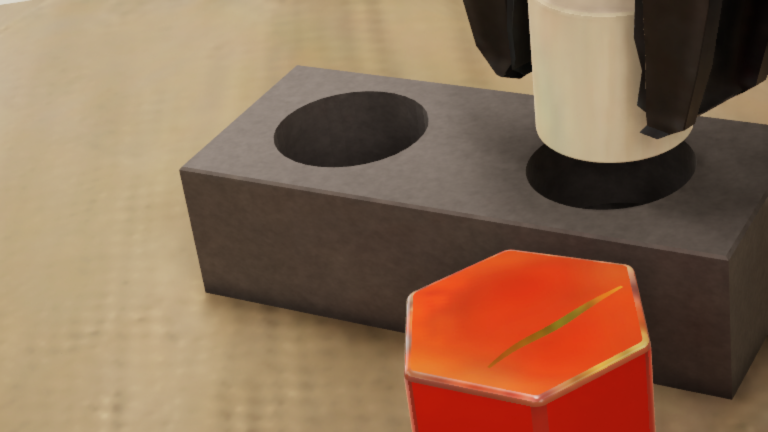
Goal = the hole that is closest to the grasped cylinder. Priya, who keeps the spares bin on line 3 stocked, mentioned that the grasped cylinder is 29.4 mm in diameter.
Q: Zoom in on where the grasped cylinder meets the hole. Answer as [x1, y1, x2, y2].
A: [388, 0, 768, 380]
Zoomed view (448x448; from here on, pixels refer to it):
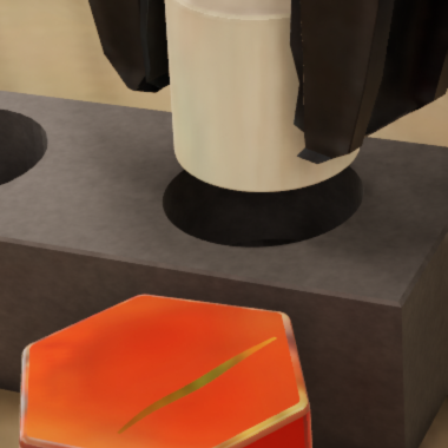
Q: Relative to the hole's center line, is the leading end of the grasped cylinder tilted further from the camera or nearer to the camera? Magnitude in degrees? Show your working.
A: Leading end at (266, 146)
20 mm back along its center line: (263, 32)
If it were straight, that would be at (259, 32)
The difference has a component of 1.0 px nearer to the camera
At about 2.81 px/mm, that's 1.0 / 2.81 = 0.4 mm
Its top leans asin(0.4 / 20) = 1° that way, so its leading end points further from the camera
=> 1° further
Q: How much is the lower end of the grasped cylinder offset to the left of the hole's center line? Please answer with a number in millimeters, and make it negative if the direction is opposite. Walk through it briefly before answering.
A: Leading end at (266, 146), hole at (262, 194)
Gap along the axis ≈ 8.2 mm
Pushed straight in, it lands at (269, 190)
Its miss has a component of 7.7 px to the right
Scale that way ≈ 6.28 px/mm
Offset = 7.7 / 6.28 = 1.2 mm
=> -1.2
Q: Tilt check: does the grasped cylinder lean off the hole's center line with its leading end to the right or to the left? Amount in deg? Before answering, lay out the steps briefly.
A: Leading end at (266, 146)
20 mm back along its center line: (263, 32)
If it were straight, that would be at (259, 32)
The difference has a component of 3.3 px to the right
At about 6.57 px/mm, that's 3.3 / 6.57 = 0.5 mm
Its top leans asin(0.5 / 20) = 1° that way, so its leading end points to the left
=> 1° left
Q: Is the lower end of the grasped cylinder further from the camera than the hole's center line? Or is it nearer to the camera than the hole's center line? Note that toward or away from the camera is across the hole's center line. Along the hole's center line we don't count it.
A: further
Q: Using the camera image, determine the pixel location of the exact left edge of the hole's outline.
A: (162, 201)
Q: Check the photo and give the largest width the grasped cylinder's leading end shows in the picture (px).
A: 186
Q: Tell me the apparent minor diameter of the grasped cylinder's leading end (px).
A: 91
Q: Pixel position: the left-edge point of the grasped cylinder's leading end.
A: (174, 150)
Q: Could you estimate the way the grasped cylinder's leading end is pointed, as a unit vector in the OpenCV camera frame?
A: [0.10, 0.84, 0.53]
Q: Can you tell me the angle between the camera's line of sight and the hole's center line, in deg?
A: 60
